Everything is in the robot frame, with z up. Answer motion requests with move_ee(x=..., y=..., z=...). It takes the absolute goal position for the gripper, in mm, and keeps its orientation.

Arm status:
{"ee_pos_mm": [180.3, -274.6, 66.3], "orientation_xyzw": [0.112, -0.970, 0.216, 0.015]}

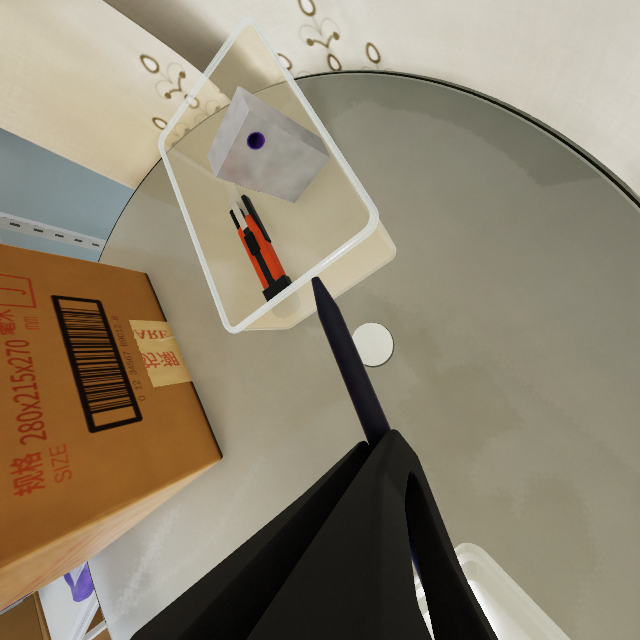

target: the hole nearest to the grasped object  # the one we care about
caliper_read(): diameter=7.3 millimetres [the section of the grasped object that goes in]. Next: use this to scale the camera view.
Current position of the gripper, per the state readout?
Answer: [180.3, -274.6, 66.3]
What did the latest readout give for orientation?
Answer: [0.112, -0.970, 0.216, 0.015]
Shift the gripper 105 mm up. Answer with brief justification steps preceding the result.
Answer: Now at [180.3, -274.6, 66.3]
Move by [0.0, 0.0, 105.0]
x: 180.3 + 0.0 = 180.3
y: -274.6 + 0.0 = -274.6
z: 66.3 + 105.0 = 171.3
So: move_ee(x=180.3, y=-274.6, z=171.3)
